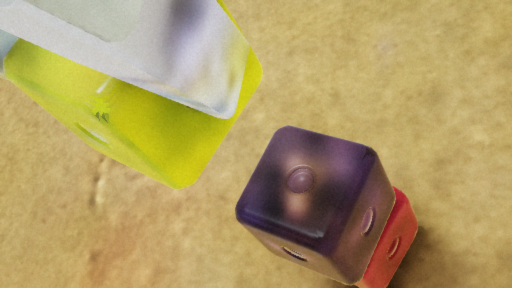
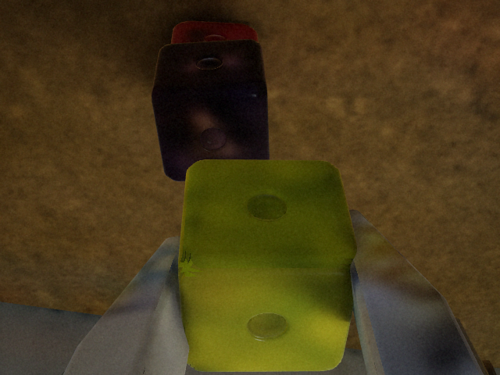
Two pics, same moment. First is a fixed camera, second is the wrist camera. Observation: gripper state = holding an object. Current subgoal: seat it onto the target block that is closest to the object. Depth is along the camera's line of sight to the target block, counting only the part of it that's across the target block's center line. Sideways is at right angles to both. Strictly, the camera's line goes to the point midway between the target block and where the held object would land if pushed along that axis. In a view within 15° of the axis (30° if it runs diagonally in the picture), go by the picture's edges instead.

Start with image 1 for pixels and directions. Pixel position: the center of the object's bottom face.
[178, 113]

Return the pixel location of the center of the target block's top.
[300, 180]

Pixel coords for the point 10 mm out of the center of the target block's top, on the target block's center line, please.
[288, 164]

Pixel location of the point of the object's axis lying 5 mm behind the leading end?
[168, 101]

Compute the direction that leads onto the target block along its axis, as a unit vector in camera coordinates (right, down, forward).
[0.38, 0.50, 0.78]

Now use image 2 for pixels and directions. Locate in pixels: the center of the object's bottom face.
[260, 211]

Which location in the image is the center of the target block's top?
[213, 139]

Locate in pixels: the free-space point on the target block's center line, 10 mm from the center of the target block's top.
[213, 158]

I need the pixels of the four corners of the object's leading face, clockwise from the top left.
[188, 155], [337, 156], [322, 259], [193, 259]

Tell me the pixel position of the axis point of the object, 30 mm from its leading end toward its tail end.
[266, 306]

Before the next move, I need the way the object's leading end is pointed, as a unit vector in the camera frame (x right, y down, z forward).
[-0.03, -0.64, 0.77]

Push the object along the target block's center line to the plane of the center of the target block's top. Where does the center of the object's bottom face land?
[252, 113]

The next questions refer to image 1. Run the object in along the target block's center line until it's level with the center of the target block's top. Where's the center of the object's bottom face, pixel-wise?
[252, 193]

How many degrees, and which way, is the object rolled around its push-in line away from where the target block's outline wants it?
4° clockwise.

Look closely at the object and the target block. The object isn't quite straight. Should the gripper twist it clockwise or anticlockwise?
anticlockwise
